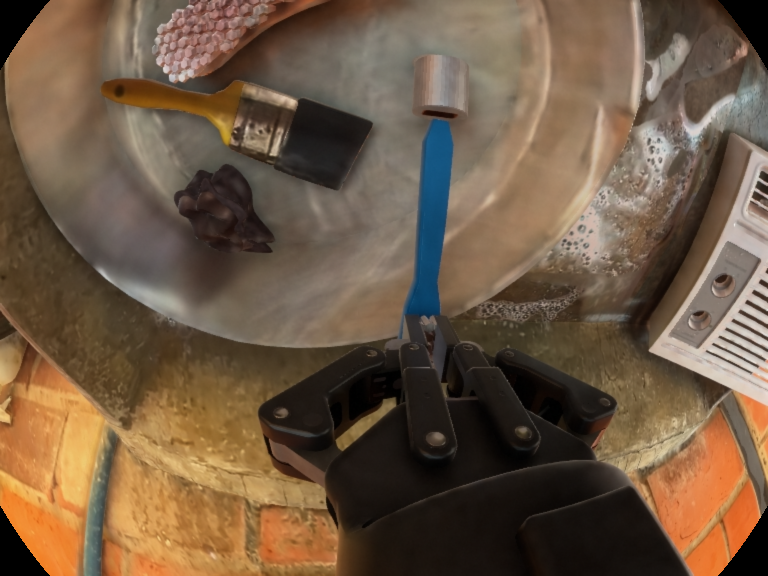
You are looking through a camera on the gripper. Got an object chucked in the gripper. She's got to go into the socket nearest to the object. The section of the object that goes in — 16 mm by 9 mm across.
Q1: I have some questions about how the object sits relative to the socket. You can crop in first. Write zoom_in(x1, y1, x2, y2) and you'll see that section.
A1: zoom_in(400, 100, 550, 250)
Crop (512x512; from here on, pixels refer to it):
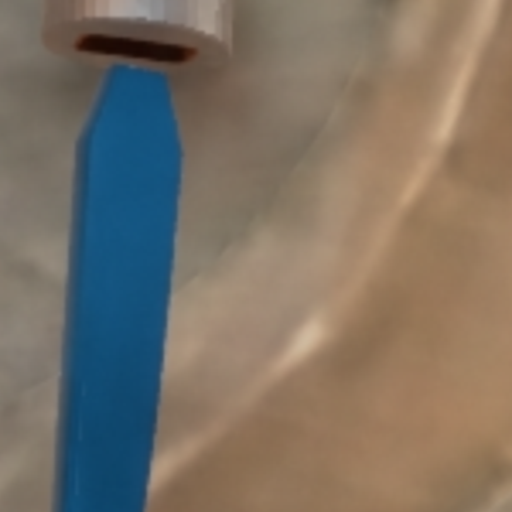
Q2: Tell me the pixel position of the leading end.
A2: [134, 70]
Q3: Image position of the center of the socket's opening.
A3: [135, 49]
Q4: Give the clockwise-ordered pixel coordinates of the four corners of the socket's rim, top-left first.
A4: [85, 33], [198, 48], [181, 64], [75, 50]
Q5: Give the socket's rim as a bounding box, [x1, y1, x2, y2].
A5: [75, 33, 198, 64]
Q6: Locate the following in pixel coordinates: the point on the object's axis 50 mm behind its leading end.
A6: [110, 381]
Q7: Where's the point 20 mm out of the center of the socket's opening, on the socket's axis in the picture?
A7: [128, 167]
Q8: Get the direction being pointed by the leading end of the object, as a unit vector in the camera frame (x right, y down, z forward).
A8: [0.06, -0.95, -0.32]
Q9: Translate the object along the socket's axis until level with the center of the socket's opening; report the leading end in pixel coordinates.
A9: [135, 43]
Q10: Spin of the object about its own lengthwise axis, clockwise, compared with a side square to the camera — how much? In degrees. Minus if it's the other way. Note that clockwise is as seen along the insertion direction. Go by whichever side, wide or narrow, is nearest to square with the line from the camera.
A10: 18.7
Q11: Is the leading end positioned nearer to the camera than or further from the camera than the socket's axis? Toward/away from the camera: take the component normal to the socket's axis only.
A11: nearer
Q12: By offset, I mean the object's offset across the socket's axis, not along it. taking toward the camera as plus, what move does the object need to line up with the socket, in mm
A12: -3.4 mm
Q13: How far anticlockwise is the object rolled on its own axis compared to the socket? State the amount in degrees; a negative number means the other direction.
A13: -8.4
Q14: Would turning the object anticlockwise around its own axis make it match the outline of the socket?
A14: yes
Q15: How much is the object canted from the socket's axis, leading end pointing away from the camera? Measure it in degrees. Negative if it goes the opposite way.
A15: -1.3
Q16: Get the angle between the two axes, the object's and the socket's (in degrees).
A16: 1.4 degrees
